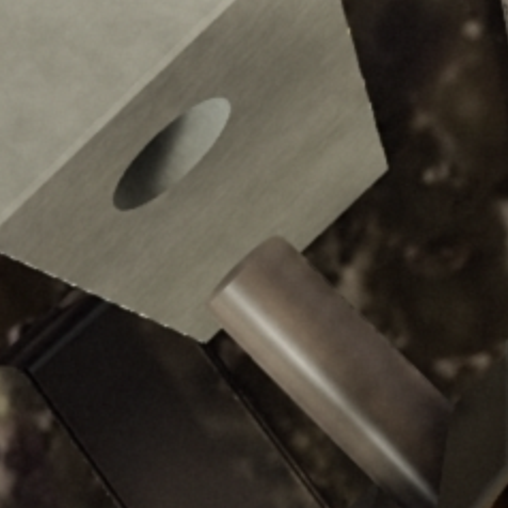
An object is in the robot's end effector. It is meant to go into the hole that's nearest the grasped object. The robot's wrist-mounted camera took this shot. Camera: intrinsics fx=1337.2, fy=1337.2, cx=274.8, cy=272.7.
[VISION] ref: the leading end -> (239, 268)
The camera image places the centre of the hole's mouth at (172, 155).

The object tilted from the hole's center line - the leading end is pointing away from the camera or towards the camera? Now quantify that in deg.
Towards, 5°

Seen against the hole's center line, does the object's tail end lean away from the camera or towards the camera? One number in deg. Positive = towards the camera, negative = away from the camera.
-5

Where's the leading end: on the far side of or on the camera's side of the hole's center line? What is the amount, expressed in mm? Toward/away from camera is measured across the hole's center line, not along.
Far side, 2.8 mm

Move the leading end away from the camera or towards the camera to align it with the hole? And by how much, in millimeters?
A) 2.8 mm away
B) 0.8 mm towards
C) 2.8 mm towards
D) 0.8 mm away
C

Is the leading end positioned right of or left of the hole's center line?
Left

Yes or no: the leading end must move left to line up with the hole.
No

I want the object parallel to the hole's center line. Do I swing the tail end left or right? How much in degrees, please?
Left, 1°
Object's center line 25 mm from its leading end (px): (425, 455)
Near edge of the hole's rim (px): (155, 135)
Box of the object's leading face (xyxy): [200, 229, 277, 305]
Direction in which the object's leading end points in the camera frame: [-0.70, -0.70, 0.11]
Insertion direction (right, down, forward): [-0.68, -0.71, 0.20]

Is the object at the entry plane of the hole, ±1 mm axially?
No
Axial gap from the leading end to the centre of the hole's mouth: 11.9 mm
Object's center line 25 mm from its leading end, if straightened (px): (420, 460)
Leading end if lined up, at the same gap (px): (256, 242)
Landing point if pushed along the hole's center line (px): (157, 181)
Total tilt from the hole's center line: 5°
